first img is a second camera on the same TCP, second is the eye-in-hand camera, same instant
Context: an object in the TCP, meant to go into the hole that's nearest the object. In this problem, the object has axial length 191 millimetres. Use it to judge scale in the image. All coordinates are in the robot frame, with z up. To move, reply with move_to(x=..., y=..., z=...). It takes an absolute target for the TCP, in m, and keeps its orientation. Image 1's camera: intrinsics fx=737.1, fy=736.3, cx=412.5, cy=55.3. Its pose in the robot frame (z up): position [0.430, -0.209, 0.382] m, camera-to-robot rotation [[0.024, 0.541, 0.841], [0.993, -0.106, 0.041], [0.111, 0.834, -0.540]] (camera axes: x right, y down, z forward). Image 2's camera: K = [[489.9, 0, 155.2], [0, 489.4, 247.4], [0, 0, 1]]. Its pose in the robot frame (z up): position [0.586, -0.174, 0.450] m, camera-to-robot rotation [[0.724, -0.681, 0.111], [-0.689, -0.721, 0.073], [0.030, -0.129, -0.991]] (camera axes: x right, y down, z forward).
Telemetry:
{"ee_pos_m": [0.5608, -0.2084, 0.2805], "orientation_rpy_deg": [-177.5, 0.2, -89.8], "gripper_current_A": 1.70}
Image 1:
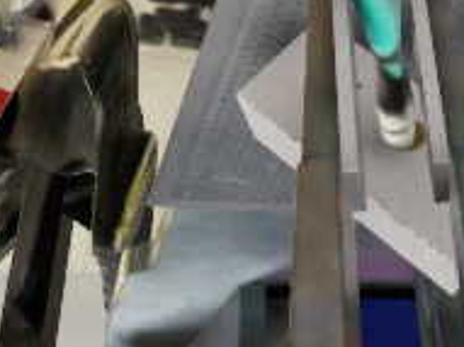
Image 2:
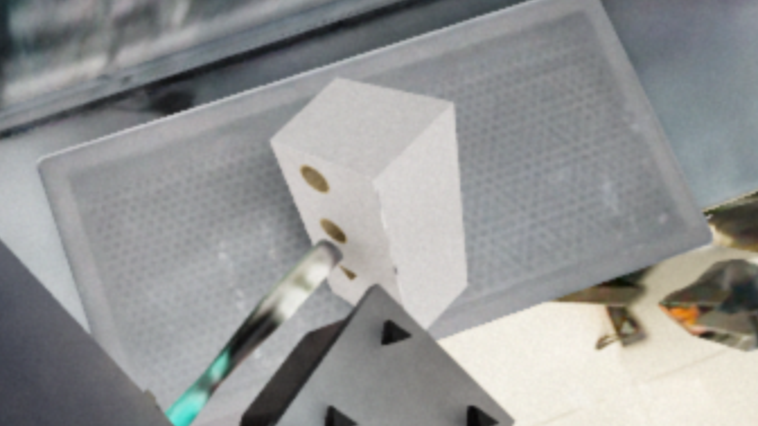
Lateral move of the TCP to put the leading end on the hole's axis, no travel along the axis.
move_to(x=0.5608, y=-0.2046, z=0.2765)
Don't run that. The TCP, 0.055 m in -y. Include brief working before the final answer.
Now at [0.5608, -0.2084, 0.2805]
Move by [0.0000, -0.0550, 0.0000]
x: 0.5608 + 0.0000 = 0.5608
y: -0.2084 - 0.0550 = -0.2634
z: 0.2805 + 0.0000 = 0.2805
So: move_to(x=0.5608, y=-0.2634, z=0.2805)
